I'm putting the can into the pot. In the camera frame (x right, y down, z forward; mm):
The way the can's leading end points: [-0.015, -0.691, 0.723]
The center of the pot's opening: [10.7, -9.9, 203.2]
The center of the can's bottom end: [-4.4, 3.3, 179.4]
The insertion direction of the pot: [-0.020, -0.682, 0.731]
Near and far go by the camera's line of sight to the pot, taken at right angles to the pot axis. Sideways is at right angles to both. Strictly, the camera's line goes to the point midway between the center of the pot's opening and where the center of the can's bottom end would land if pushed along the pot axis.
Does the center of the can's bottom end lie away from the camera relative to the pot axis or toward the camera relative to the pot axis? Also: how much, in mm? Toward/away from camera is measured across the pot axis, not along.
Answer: toward, 7.3 mm
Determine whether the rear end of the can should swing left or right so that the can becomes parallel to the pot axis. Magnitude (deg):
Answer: 0 degrees
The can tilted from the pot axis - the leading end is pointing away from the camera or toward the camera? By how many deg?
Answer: toward, 1 degree
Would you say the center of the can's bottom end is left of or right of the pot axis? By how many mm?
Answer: left, 15.3 mm
